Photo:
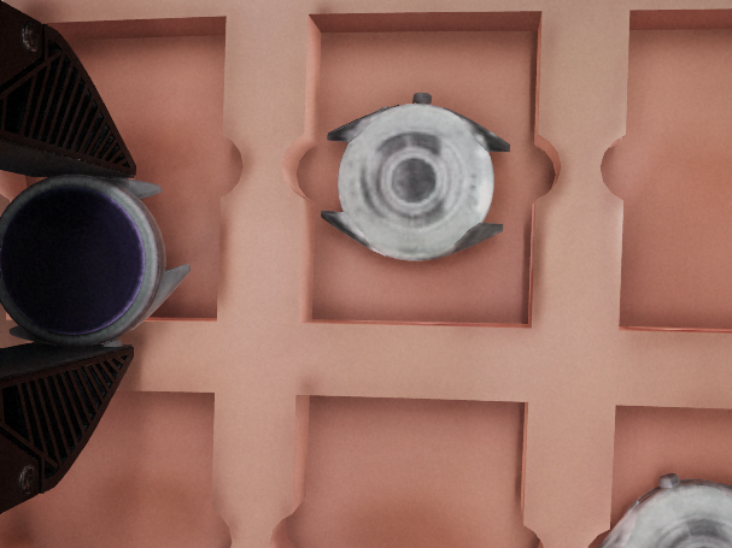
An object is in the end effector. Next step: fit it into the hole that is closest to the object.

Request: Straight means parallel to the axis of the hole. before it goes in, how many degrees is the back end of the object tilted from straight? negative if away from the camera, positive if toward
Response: +5°
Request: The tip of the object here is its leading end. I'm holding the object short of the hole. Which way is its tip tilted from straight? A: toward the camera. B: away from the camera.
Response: B
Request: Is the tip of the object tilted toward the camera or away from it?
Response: away
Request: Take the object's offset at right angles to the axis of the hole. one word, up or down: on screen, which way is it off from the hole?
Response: down
